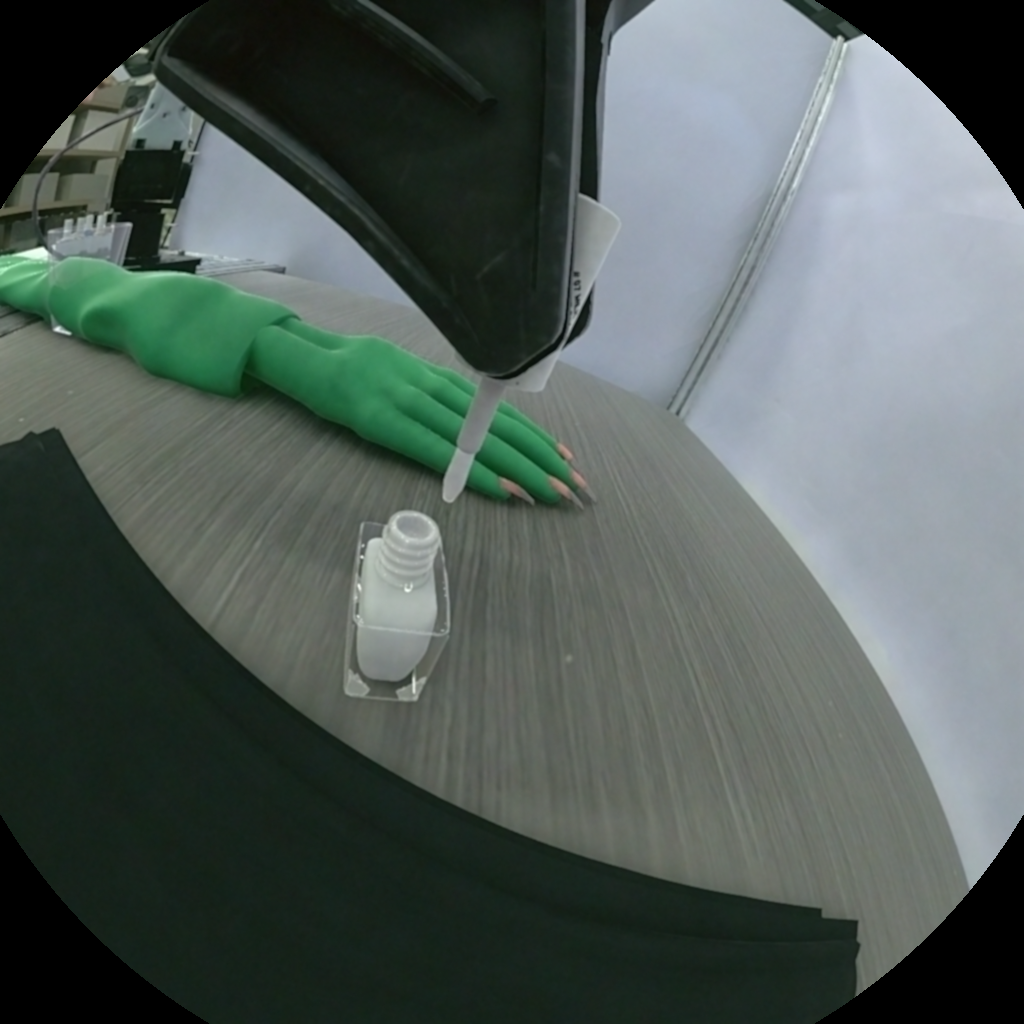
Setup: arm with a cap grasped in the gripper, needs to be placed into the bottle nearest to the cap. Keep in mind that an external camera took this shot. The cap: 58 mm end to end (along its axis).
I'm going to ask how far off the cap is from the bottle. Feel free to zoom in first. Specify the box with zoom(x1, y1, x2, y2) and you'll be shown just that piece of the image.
zoom(320, 360, 530, 570)
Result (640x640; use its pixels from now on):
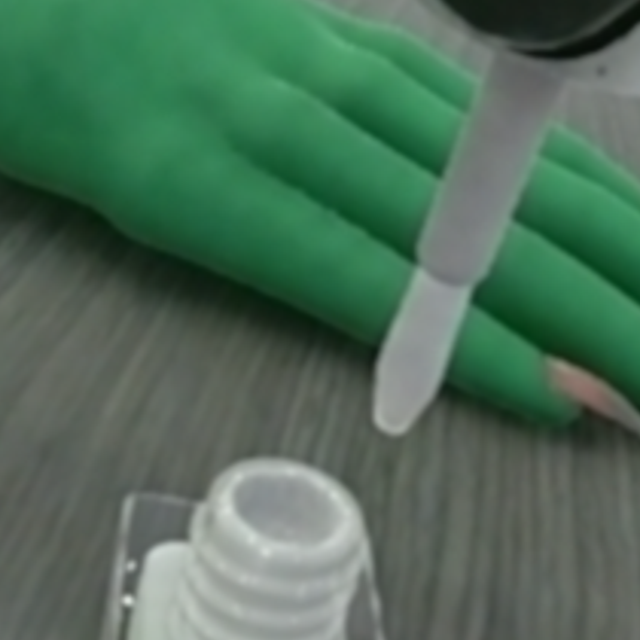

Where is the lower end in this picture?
(389, 422)

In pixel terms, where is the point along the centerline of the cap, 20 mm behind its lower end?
(498, 143)

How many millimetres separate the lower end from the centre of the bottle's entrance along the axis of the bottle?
7.0 mm

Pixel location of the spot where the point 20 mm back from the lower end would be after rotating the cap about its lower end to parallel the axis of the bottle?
(494, 140)

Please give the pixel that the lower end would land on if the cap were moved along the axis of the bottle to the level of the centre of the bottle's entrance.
(360, 505)

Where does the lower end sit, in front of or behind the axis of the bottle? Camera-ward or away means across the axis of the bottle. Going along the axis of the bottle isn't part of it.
Behind

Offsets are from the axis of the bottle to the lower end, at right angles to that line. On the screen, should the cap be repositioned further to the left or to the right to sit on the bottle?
It should be repositioned further to the left.

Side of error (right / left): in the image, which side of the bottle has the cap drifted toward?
Right

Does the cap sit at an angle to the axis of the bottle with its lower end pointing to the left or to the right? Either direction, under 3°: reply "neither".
neither

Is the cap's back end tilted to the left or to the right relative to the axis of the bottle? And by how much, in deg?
Right, 1°
